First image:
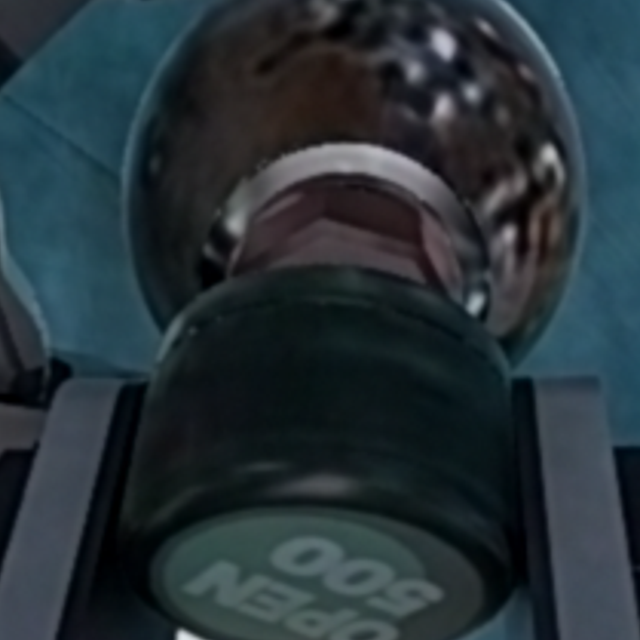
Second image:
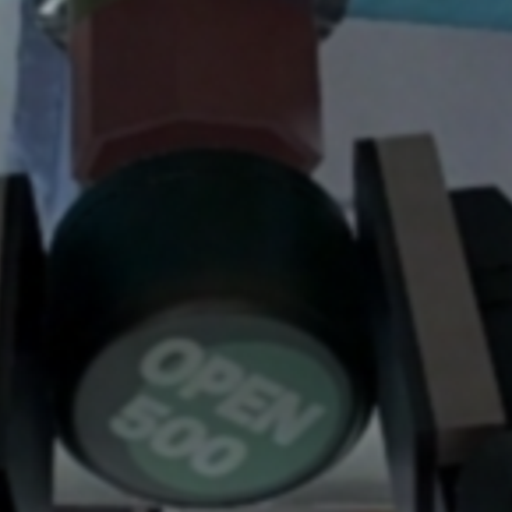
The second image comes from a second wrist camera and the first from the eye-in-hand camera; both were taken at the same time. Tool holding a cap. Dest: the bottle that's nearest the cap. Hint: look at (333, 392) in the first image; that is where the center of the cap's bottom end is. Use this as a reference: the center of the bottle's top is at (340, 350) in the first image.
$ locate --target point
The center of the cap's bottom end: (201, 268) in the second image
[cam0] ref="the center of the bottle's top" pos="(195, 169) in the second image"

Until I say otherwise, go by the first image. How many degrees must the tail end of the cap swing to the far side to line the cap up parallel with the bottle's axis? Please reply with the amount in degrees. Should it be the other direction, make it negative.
-27
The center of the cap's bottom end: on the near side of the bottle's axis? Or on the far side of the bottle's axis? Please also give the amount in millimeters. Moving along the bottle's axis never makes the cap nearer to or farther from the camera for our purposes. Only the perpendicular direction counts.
0.2 mm to the near side
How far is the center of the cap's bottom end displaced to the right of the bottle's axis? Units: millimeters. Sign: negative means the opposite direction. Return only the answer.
-0.3
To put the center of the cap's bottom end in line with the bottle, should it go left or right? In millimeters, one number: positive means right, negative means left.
0.3
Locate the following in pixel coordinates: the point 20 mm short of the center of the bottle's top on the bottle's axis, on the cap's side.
(332, 448)
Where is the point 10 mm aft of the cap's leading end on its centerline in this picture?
(325, 492)
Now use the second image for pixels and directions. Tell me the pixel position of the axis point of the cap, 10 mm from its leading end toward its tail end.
(206, 341)
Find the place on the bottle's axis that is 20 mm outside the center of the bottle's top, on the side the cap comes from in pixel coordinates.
(200, 365)
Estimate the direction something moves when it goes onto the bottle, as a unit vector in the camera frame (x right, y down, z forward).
[-0.01, -0.94, 0.35]
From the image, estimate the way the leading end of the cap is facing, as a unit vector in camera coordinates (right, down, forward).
[-0.02, -0.68, 0.74]
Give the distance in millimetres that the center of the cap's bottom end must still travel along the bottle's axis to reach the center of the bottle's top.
10.2 mm
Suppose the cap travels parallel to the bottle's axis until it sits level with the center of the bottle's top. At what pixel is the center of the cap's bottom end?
(198, 169)
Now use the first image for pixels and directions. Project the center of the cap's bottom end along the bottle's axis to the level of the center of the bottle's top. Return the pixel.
(337, 348)
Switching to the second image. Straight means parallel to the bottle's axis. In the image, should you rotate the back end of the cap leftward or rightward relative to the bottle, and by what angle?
Leftward, 2°
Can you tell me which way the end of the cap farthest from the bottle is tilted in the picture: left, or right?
Right
